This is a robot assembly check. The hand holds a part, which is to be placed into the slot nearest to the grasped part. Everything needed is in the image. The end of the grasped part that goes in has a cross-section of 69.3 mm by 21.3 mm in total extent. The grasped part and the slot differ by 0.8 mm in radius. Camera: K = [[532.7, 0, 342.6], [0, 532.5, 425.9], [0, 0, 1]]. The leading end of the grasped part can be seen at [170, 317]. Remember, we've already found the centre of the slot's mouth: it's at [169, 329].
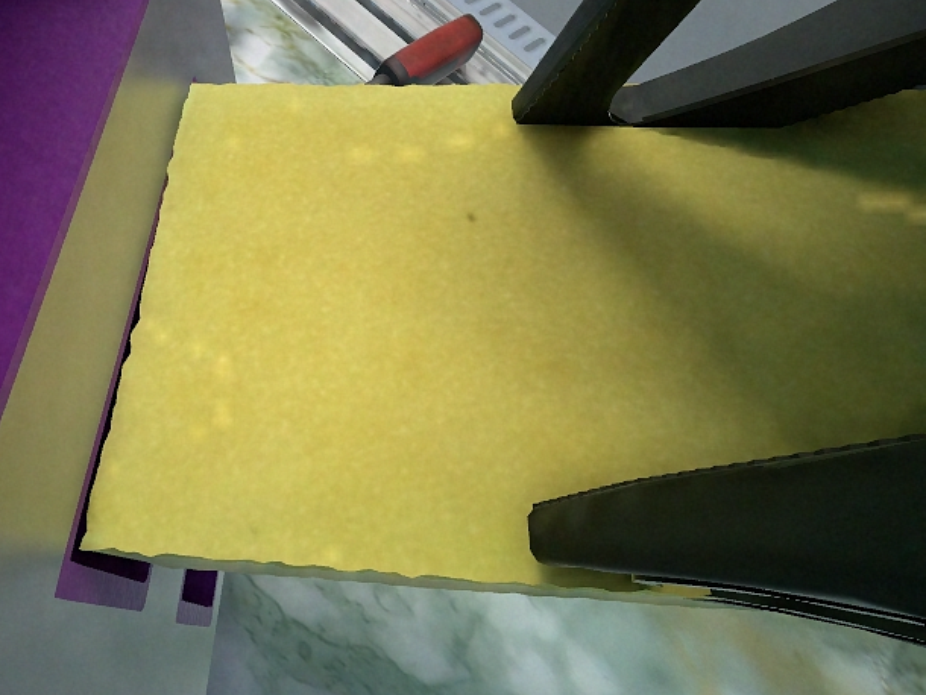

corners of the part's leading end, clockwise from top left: [188, 80], [225, 189], [151, 569], [71, 547]
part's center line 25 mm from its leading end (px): [343, 323]
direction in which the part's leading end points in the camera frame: [-1.00, -0.05, 0.08]
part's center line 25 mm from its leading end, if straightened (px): [343, 326]
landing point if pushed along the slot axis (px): [166, 317]
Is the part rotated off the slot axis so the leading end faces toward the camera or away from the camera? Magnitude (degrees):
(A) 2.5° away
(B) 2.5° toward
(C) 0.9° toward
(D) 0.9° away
A
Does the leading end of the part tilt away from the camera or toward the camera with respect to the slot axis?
away
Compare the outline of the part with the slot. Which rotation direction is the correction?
Clockwise
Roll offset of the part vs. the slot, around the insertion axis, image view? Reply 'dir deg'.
ccw 2.9
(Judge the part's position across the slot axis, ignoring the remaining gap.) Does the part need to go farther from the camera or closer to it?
Farther from the camera, by 1 mm.
